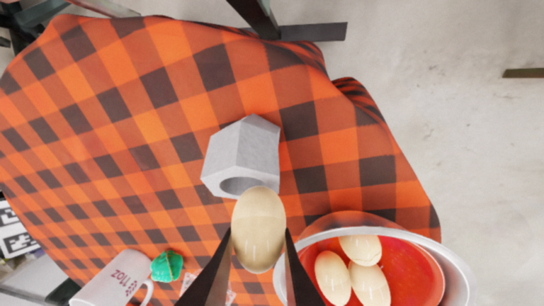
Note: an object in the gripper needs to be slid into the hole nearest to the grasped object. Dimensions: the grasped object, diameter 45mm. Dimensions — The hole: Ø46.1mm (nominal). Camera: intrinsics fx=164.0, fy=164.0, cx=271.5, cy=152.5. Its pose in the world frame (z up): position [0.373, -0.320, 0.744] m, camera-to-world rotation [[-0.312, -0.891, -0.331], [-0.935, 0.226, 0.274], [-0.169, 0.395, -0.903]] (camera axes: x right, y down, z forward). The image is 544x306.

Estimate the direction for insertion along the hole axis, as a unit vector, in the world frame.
[0.54, 0.00, -0.84]
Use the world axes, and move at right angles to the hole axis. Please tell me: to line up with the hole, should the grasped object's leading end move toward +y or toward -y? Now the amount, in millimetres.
+y, 18 mm
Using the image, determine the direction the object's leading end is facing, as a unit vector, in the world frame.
[0.55, -0.01, -0.83]
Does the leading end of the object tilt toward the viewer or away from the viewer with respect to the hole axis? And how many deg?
Toward, 0.8°
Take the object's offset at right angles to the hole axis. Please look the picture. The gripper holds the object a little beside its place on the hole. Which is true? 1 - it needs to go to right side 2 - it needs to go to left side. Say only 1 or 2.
2
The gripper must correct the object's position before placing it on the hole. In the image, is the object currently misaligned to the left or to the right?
To the right
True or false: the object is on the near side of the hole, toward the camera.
True
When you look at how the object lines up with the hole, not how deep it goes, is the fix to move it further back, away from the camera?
Yes
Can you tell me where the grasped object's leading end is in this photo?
(259, 187)
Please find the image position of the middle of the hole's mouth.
(243, 187)
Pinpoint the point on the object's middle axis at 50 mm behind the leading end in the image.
(258, 249)
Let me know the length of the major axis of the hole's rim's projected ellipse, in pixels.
48 px
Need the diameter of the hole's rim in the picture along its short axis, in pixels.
19 px
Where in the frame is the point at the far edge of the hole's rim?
(243, 196)
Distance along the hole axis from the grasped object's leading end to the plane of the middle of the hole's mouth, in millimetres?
4 mm
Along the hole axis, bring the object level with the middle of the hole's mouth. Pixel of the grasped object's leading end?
(259, 183)
